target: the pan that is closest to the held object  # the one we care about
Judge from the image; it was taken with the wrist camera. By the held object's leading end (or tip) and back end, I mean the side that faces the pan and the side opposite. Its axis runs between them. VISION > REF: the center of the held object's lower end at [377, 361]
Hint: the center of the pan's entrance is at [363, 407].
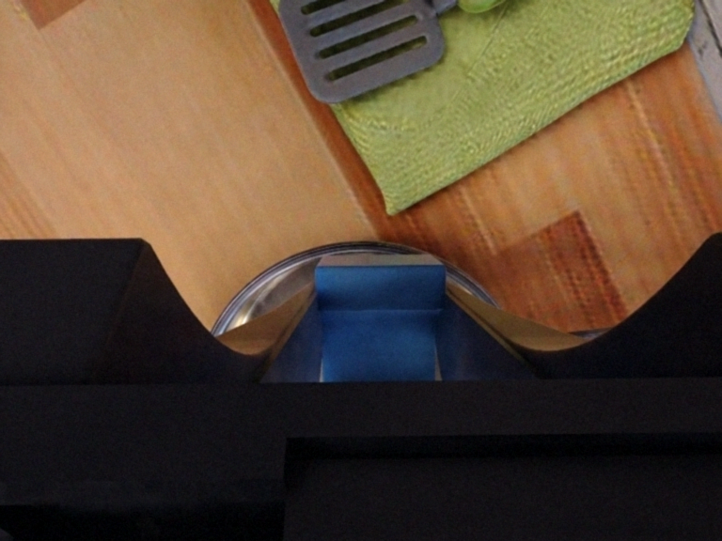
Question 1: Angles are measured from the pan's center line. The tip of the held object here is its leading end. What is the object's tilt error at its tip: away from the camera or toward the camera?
The tip is off by 6° away from the camera.
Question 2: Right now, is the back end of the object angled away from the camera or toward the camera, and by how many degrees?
Toward the camera, 6 degrees
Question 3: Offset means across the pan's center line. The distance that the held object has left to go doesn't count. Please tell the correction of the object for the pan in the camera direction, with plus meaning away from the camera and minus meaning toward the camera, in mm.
+16 mm
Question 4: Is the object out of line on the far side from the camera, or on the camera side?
On the camera side, 16 mm.
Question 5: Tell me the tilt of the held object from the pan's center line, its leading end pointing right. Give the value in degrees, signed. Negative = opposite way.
-1
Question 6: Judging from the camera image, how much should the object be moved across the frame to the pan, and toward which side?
4 mm toward the left
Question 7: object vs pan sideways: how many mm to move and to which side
4 mm, left
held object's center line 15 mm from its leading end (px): [379, 377]
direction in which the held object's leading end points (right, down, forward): [0.00, -0.12, 0.99]
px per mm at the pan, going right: 3.4
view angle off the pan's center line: 25°
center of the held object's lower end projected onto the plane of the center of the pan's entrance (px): [377, 354]
